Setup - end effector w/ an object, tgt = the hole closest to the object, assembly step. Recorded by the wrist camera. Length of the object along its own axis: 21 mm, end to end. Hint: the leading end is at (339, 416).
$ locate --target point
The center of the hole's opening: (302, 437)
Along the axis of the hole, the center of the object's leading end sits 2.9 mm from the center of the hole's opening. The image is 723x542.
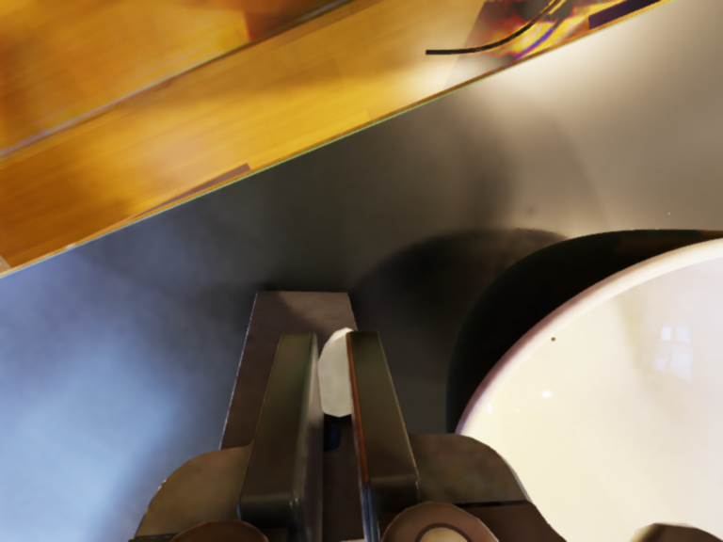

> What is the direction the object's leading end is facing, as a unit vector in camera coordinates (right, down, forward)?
[-0.09, 0.96, 0.27]
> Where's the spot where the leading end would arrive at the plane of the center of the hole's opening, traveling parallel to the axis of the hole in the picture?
(338, 426)
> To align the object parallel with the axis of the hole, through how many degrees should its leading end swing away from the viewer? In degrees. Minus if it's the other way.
7
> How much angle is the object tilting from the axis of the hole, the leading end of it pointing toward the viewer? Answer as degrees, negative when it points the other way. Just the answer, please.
7
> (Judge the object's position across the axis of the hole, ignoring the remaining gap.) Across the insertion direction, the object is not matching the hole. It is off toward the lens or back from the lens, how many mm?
Back from the lens, 3.5 mm.
